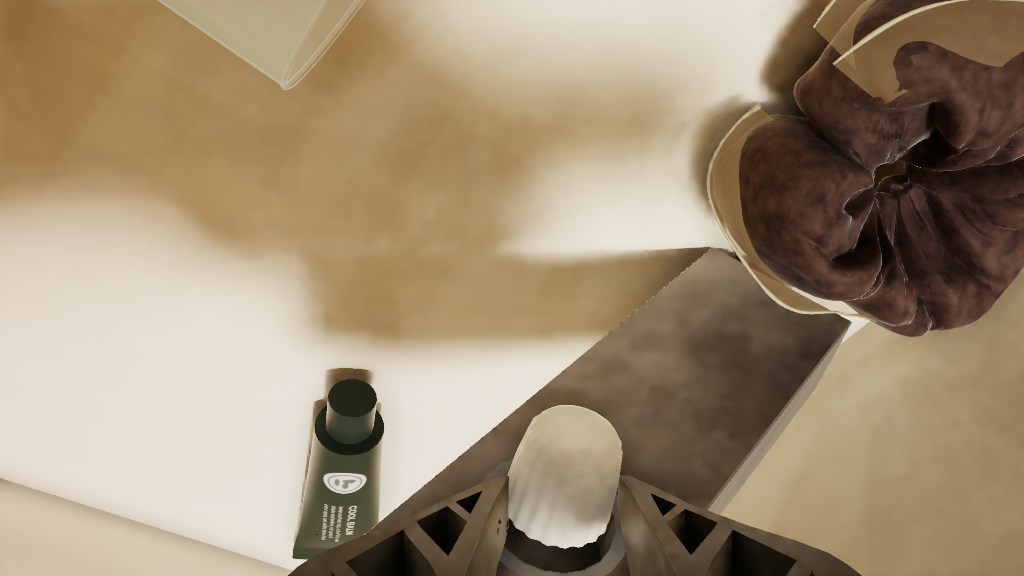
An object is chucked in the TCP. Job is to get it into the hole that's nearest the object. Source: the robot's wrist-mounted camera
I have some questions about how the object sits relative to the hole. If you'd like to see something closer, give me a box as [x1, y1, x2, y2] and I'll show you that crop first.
[400, 346, 630, 576]
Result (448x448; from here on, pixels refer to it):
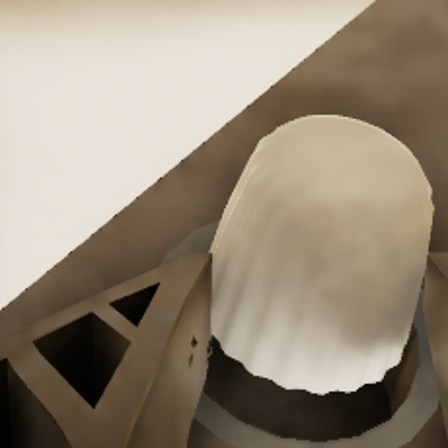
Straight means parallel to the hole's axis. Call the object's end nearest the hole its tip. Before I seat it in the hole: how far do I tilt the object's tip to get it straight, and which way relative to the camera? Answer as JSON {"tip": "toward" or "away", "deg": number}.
{"tip": "away", "deg": 6}
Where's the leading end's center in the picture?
[303, 309]
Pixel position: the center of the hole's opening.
[297, 330]
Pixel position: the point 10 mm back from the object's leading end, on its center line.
[334, 206]
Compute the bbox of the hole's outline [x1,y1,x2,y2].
[173, 233, 418, 440]
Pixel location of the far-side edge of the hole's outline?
[327, 241]
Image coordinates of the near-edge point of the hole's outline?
[263, 432]
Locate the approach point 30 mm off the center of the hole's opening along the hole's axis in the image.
[397, 33]
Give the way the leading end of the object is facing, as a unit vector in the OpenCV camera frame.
[-0.19, 0.84, 0.51]
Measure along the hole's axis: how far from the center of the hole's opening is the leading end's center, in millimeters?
3 mm
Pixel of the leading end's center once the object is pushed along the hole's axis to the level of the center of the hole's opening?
[294, 335]
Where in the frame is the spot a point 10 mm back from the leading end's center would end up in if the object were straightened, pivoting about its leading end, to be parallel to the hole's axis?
[333, 217]
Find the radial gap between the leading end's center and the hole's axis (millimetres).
1
